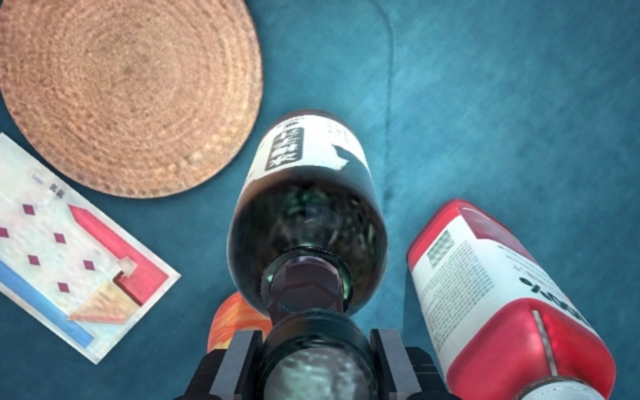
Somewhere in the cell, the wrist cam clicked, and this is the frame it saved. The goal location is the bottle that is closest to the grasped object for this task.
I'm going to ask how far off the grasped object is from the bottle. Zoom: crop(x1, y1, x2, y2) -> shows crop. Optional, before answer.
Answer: crop(200, 160, 440, 400)
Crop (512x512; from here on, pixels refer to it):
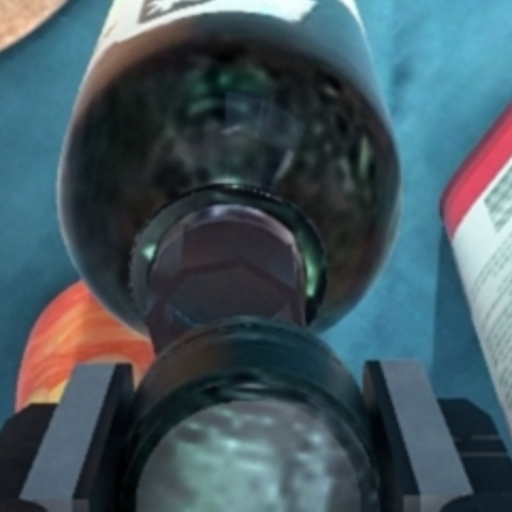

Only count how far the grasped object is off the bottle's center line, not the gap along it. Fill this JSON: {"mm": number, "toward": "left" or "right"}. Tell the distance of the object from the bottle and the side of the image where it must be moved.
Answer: {"mm": 2.9, "toward": "left"}

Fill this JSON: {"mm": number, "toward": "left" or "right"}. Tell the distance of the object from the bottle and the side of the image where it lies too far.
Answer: {"mm": 2.9, "toward": "right"}

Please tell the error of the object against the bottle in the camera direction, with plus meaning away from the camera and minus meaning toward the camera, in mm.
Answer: -4.4 mm

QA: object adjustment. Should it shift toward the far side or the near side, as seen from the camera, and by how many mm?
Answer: Far side, 4.4 mm

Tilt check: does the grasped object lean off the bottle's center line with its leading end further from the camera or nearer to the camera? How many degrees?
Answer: 9° further
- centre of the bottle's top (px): (226, 331)
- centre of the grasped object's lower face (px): (248, 429)
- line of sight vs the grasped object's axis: 25°
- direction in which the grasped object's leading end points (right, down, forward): [-0.01, -0.16, 0.99]
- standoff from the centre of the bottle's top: 31.2 mm
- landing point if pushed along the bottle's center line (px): (247, 304)
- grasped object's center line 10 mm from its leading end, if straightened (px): (248, 480)
